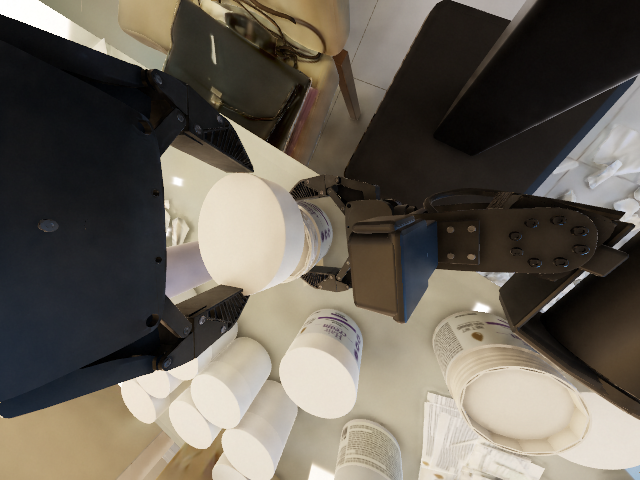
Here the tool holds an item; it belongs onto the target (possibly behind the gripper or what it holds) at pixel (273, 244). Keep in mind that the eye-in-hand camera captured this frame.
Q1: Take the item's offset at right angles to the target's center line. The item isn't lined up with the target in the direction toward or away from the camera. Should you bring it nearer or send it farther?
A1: Farther
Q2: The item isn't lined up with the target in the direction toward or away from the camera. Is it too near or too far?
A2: Too near
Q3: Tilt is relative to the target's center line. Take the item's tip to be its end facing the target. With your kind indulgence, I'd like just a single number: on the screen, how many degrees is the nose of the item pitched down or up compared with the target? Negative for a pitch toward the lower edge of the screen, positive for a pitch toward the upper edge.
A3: -10°
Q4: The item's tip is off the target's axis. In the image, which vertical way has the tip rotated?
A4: Down
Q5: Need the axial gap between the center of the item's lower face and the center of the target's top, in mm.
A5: 35
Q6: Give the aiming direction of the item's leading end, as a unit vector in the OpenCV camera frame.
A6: [0.43, -0.04, 0.90]
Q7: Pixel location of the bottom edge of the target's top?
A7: x=286, y=282
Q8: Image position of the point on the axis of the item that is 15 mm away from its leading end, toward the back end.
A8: x=246, y=234
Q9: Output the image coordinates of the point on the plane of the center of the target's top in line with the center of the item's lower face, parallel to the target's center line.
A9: x=277, y=229
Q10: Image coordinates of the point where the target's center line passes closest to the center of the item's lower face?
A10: x=254, y=252
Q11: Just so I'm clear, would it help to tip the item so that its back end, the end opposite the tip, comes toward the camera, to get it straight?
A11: Yes
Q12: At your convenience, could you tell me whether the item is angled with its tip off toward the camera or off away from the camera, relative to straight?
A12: Toward
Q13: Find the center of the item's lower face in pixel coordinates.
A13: x=258, y=234
